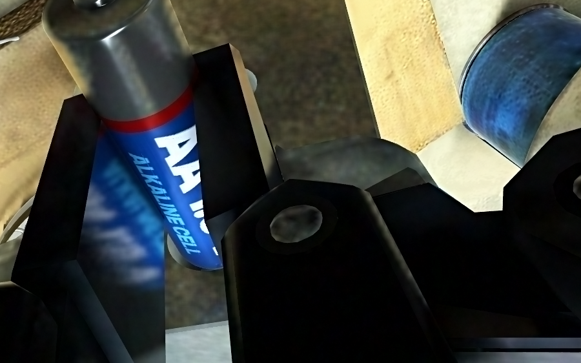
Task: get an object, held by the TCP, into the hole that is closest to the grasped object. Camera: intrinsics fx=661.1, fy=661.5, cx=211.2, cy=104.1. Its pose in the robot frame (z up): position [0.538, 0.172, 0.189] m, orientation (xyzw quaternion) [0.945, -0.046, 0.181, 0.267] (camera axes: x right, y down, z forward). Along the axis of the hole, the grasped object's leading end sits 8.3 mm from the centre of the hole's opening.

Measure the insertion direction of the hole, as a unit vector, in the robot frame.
[0.32, -0.95, 0.00]
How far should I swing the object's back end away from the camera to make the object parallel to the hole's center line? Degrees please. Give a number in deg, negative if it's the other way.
8
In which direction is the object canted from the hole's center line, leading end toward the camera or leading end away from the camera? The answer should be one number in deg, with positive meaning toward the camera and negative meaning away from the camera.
-8
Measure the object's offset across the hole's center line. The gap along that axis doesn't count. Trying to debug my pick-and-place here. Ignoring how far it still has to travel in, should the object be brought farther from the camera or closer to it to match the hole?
Farther
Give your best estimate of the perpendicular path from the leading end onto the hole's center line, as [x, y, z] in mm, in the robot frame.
[0.4, 0.1, -8.7]
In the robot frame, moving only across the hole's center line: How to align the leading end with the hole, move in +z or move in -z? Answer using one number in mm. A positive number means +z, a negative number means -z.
-9
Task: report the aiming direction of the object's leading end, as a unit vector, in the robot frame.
[0.36, -0.93, -0.13]
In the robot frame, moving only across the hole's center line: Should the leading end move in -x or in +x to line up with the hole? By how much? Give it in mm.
0 mm
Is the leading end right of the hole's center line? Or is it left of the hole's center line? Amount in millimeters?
0 mm
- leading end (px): (218, 231)
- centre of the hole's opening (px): (214, 228)
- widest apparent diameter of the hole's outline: 101 px
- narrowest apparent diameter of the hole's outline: 74 px
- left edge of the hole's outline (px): (168, 249)
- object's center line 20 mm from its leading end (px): (180, 155)
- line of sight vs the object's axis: 36 deg
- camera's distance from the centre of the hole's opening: 12.0 cm
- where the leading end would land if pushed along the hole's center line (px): (232, 262)
